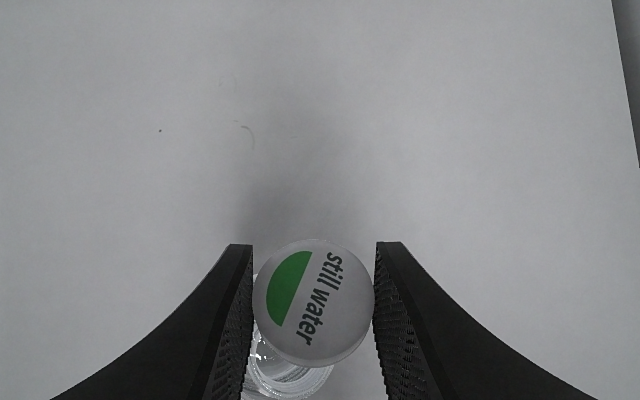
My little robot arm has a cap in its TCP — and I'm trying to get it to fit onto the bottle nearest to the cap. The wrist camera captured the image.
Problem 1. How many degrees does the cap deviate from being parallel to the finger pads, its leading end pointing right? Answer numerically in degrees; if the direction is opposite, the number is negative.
0

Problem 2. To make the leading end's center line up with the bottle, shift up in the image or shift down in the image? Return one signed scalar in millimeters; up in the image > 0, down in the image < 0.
-14

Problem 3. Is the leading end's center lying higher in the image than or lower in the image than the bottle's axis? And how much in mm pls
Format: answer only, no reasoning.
14 mm higher

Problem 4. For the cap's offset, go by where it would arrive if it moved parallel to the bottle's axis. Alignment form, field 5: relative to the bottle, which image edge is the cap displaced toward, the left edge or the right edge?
Right edge

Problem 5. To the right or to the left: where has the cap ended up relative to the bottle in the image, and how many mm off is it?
To the right, 4 mm

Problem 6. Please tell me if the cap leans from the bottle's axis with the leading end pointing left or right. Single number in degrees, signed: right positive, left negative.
9

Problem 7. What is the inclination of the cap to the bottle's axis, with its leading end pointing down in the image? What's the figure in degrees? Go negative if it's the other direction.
16

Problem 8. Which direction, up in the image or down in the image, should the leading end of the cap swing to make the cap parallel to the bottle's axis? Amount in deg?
16° up
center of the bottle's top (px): (291, 354)
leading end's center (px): (313, 307)
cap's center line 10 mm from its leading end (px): (313, 297)
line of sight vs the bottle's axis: 9°
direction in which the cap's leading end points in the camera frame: [0.00, 0.47, 0.88]

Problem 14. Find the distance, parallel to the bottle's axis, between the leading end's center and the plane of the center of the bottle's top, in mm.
Hard to tell from nearly end-on: roughly 17 to 33 mm. A look from the side would settle it.
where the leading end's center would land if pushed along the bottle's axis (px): (304, 306)
